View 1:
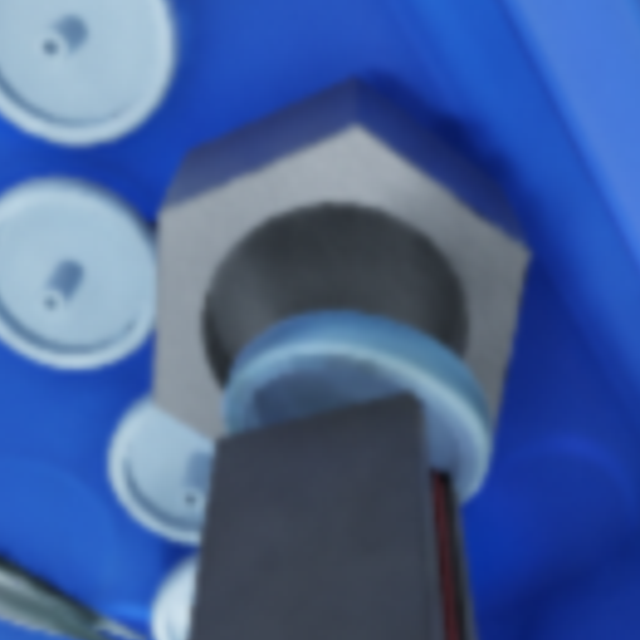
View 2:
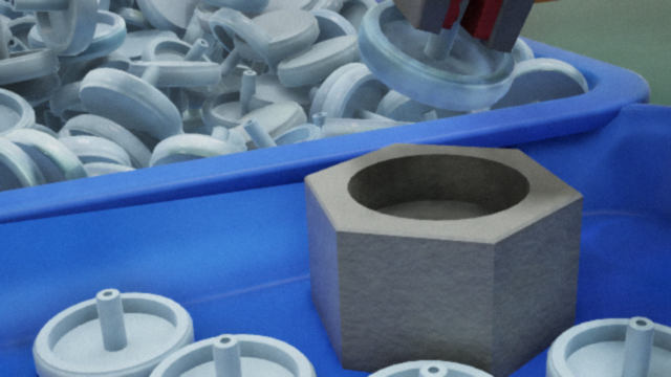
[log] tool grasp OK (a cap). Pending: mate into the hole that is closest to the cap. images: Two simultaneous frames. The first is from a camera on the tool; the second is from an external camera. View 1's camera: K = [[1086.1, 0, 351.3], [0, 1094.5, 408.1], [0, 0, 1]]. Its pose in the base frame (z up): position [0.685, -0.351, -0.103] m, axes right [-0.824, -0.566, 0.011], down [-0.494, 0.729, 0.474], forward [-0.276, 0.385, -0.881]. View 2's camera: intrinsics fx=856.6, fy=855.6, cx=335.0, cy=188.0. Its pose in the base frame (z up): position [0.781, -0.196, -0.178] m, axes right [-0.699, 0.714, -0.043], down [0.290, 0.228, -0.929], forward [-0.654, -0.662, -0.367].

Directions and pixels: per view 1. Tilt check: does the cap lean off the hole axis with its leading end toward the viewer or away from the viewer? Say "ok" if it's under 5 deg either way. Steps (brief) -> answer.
Leading end at (363, 403)
10 mm back along its center line: (344, 468)
If it were straight, that would be at (365, 445)
The difference has a component of 26.1 px away from the viewer
At about 7.63 px/mm, that's 26.1 / 7.63 = 3.4 mm
Its rear end leans asin(3.4 / 10) = 20° that way, so its leading end points toward the viewer
=> Toward

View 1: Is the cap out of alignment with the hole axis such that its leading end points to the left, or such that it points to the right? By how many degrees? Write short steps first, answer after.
Leading end at (363, 403)
10 mm back along its center line: (344, 468)
If it were straight, that would be at (365, 445)
The difference has a component of 21.0 px to the left
At about 8.81 px/mm, that's 21.0 / 8.81 = 2.4 mm
Its rear end leans asin(2.4 / 10) = 14° that way, so its leading end points to the right
=> 14 deg right

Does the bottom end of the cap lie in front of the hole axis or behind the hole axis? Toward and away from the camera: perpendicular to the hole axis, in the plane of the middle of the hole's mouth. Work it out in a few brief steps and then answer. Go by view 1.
View 1: leading end at (363, 403), hole at (335, 332)
View 2: leading end at (430, 66), hole at (437, 184)
Let g be the gap along the axis, d the offset away from view 1's camera, and s the offset to the right in view 1
s ≈ 3.5 mm
In view 1 it looks 8.5 mm out along the axis: 0.41 g + 0.91 d - 0.03 s = 8.5
In view 2 it looks 23.7 mm out along the axis: 0.93 g - 0.02 d + 0.36 s = 23.7
Solving: g = 24.1 mm, d = -1.4 mm
=> In front
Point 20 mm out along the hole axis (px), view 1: (335, 399)
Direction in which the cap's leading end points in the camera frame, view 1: [0.22, -0.74, 0.64]
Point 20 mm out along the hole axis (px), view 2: (437, 90)
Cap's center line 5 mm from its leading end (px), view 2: (439, 45)
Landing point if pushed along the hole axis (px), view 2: (431, 178)
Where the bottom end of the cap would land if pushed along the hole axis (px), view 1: (359, 322)
